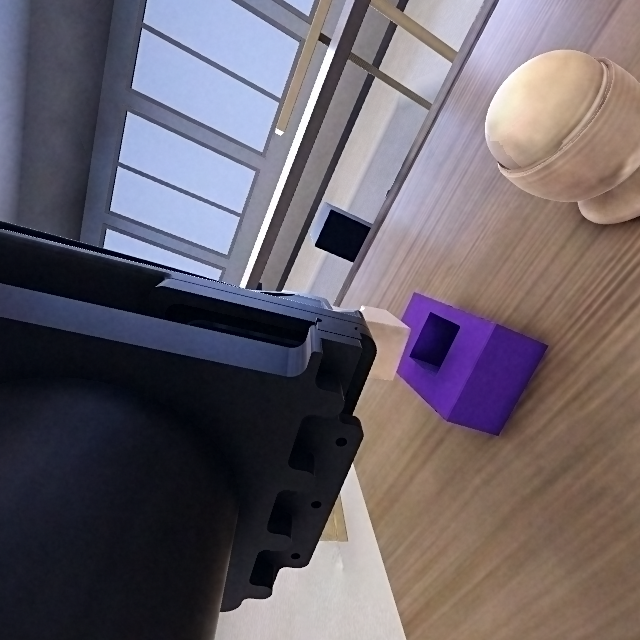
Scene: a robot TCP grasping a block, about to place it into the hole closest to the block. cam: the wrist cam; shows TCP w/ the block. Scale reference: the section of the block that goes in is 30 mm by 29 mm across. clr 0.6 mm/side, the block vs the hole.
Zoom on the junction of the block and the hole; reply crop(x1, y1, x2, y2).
crop(370, 260, 540, 430)
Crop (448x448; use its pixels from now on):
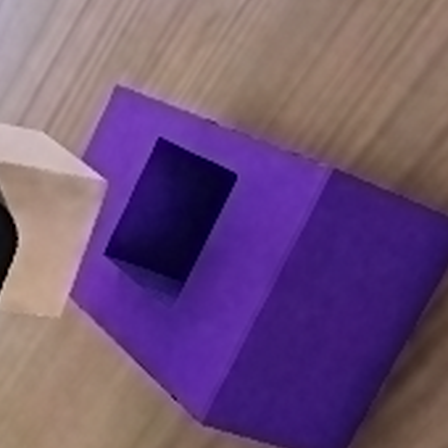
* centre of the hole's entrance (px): (164, 218)
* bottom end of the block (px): (54, 221)
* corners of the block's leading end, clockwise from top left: (47, 132), (116, 182), (63, 319), (4, 253)
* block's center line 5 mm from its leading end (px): (33, 217)
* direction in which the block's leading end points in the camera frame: [0.93, 0.17, 0.33]
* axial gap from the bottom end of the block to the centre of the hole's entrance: 2.7 cm
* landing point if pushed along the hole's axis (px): (161, 258)
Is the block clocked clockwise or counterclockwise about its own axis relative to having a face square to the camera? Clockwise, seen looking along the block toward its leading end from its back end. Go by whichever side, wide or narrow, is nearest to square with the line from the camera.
clockwise
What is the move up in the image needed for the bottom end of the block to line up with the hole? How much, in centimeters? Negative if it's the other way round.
0.8
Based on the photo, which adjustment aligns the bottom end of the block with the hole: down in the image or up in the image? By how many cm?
0.8 cm up
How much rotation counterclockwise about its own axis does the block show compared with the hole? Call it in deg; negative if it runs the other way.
-4
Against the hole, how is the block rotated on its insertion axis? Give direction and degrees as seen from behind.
Clockwise 4°
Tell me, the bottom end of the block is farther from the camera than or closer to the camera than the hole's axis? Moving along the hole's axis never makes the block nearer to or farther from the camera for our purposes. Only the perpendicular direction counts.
closer
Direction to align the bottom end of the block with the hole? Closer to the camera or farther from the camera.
farther
